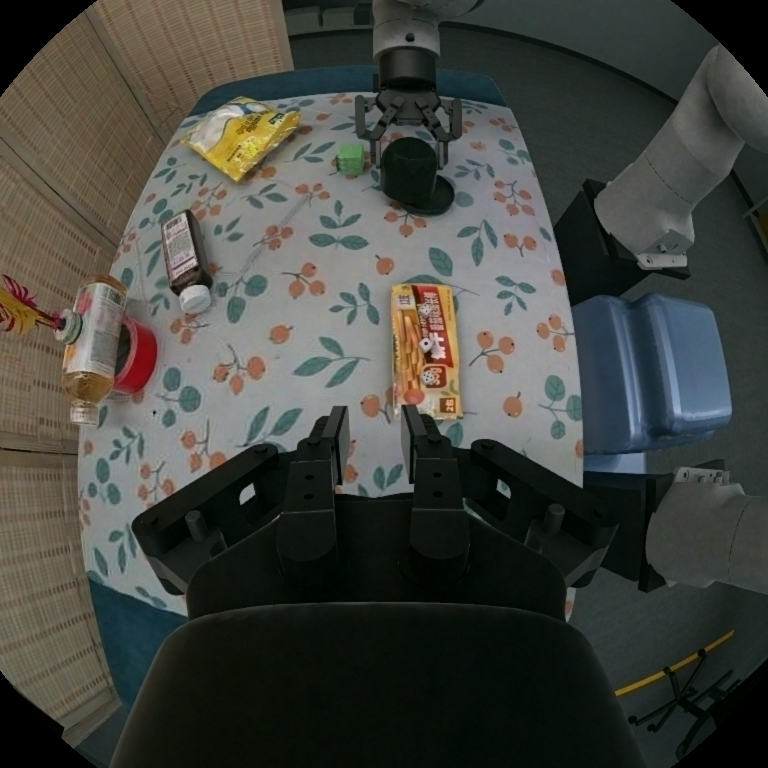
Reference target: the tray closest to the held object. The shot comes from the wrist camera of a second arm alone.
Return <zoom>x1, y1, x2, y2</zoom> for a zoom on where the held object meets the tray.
<zoom>350, 100, 510, 260</zoom>
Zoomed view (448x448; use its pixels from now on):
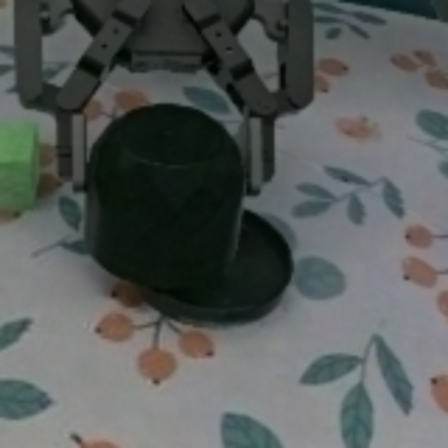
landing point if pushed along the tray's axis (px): (159,244)
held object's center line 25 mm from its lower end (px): (164,198)
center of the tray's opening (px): (211,252)
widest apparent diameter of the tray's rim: 159 px
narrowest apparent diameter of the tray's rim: 103 px
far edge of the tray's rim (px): (217,202)
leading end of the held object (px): (160,232)
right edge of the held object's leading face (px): (238,244)

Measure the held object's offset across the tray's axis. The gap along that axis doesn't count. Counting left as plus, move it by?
-26 mm

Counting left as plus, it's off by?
26 mm

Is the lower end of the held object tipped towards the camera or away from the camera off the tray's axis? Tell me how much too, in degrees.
2° away
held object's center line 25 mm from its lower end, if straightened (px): (164,197)
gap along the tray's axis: 9 mm

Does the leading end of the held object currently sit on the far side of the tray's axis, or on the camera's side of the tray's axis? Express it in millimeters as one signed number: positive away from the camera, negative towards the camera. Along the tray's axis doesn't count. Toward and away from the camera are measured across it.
0
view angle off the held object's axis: 44°
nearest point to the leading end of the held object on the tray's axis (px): (213,240)
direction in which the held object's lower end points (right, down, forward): [-0.01, 0.16, 0.99]
